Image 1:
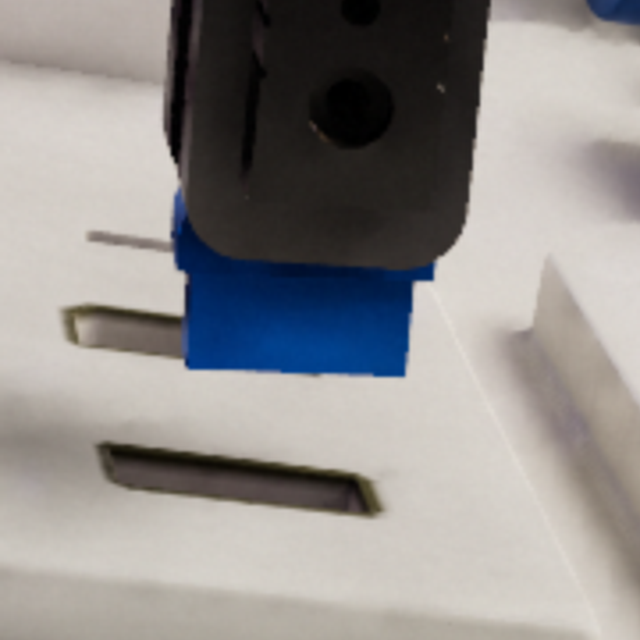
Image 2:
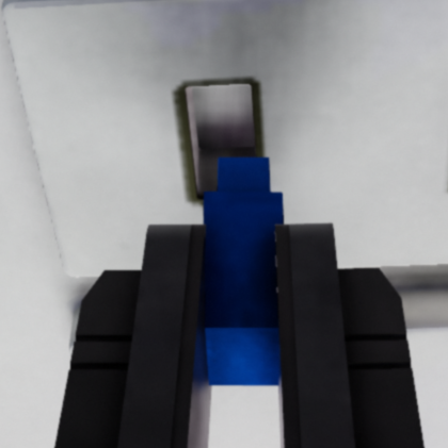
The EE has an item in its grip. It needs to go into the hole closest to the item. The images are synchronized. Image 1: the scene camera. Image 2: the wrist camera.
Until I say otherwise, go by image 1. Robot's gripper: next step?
Swing the item's back end 5 degrees right, pivoting on its leading end. Shift the item 3 mm left and 3 mm to the near side. Then guide it straight in.
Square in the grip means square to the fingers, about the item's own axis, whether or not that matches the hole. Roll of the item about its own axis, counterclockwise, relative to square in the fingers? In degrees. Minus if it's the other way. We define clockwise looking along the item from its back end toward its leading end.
+1
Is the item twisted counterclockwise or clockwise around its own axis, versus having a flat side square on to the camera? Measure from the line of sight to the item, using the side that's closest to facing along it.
Counterclockwise
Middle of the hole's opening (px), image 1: (239, 479)
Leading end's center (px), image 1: (293, 361)
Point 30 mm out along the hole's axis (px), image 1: (303, 126)
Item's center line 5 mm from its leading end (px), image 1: (297, 302)
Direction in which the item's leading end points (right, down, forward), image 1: [-0.14, 0.93, 0.34]
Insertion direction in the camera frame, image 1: [-0.22, 0.93, 0.30]
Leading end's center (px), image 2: (246, 211)
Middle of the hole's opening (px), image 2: (223, 144)
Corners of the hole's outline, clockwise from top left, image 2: (183, 87), (251, 83), (258, 197), (197, 200)
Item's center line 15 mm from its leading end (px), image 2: (246, 290)
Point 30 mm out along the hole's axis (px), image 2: (222, 317)
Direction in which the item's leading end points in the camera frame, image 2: [0.02, -0.65, 0.76]
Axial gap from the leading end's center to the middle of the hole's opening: 10 mm
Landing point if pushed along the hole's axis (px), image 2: (245, 160)
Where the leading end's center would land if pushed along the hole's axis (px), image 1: (272, 472)
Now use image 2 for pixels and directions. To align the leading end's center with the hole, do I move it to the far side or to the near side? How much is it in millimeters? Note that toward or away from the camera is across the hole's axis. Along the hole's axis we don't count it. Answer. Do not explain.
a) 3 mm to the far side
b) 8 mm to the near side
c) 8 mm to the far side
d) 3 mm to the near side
d
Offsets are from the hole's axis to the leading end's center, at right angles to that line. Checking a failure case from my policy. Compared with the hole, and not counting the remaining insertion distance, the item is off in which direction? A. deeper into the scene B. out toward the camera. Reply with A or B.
A
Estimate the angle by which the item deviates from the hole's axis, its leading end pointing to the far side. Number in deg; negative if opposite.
+6
